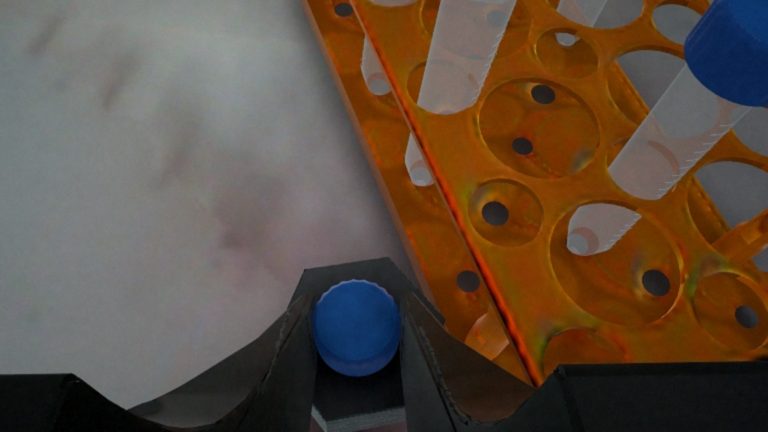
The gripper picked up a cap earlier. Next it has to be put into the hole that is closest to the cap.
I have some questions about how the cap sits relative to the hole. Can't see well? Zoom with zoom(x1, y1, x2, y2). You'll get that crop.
zoom(280, 250, 440, 410)
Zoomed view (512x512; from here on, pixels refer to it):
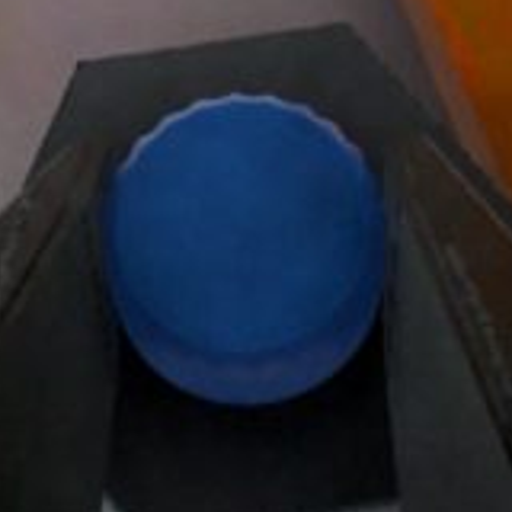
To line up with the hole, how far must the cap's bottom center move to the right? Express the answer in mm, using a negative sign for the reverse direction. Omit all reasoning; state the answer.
0.4
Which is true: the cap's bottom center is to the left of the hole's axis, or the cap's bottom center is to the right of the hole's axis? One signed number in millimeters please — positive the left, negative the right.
0.4
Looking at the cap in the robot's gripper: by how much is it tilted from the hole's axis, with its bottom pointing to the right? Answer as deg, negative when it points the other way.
3.2
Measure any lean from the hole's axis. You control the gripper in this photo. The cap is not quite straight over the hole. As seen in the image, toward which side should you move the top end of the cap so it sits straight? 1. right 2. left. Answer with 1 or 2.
1
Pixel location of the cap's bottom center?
(248, 266)
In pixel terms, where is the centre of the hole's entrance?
(253, 265)
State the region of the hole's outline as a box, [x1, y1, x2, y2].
[114, 134, 391, 406]
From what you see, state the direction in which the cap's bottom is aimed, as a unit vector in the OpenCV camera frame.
[-0.01, 0.43, 0.90]
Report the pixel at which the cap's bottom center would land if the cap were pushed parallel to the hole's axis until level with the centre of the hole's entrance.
(247, 275)
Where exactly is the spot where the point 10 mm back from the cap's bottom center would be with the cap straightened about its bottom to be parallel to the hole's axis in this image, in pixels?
(251, 229)
